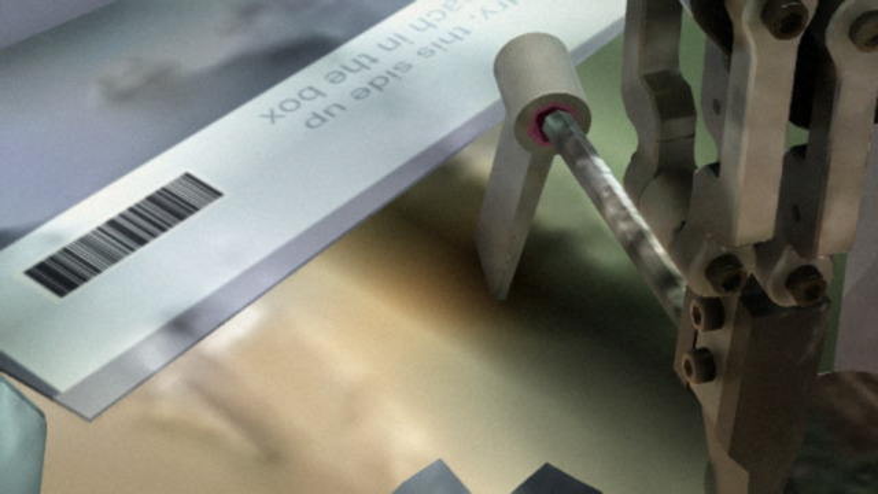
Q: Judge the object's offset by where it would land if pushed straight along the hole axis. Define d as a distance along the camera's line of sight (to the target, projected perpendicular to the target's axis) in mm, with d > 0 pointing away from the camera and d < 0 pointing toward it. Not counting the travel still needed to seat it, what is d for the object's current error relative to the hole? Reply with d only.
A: -4.2

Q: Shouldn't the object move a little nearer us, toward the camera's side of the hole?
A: No

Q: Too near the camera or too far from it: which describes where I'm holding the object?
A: Too near the camera.

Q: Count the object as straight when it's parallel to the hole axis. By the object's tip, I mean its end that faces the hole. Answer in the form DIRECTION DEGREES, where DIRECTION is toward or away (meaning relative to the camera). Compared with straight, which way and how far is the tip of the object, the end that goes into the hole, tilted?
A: toward 3

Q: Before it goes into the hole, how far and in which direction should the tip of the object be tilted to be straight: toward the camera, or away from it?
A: 3° away from the camera

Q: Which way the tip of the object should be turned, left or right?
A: It should be turned to the right.
